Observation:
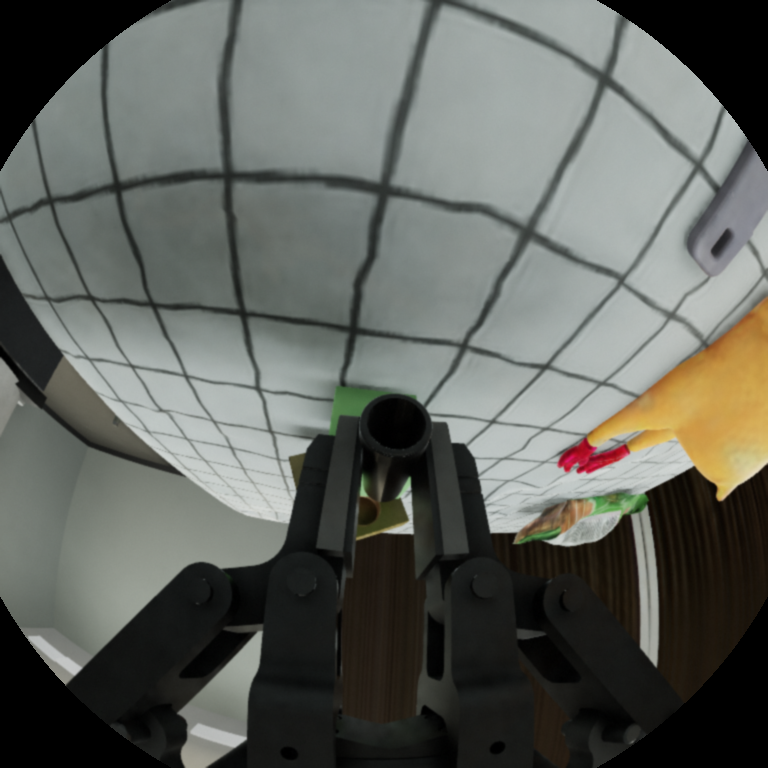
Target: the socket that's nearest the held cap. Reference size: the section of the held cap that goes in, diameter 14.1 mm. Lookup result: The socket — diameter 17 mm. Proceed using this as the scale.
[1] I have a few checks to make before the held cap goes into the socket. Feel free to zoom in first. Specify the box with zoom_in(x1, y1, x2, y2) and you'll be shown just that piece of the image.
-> zoom_in(290, 360, 480, 550)
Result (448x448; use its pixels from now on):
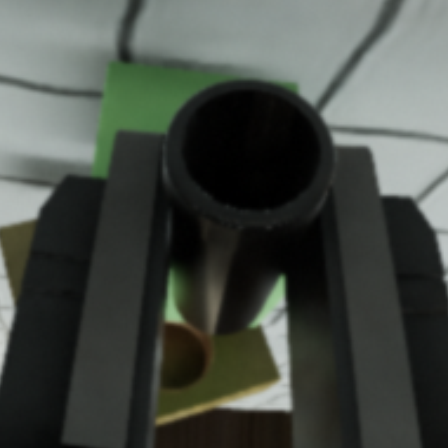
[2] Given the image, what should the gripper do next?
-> Tilt the held cap's tail end 3.8° to the right and 2.1° toward the bottom of the picture, pivoting on its leading end. Shift the held cap 3.3 mm to the left. Then slide it straight in.
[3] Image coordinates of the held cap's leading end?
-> [218, 292]
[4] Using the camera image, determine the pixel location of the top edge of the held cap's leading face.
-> [218, 248]
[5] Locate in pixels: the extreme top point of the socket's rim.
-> [172, 312]
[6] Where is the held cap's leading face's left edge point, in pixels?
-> [171, 290]
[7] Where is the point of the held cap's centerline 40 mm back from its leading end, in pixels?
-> [247, 164]
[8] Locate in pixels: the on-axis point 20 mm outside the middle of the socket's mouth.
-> [179, 330]
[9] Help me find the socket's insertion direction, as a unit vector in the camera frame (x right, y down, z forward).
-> [-0.14, 0.56, 0.82]
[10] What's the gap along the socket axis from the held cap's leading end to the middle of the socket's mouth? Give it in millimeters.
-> Can't tell exactly when looking along the axis: about 36 to 53 mm. A look from the side would help.
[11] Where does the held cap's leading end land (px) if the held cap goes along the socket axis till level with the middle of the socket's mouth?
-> [187, 353]
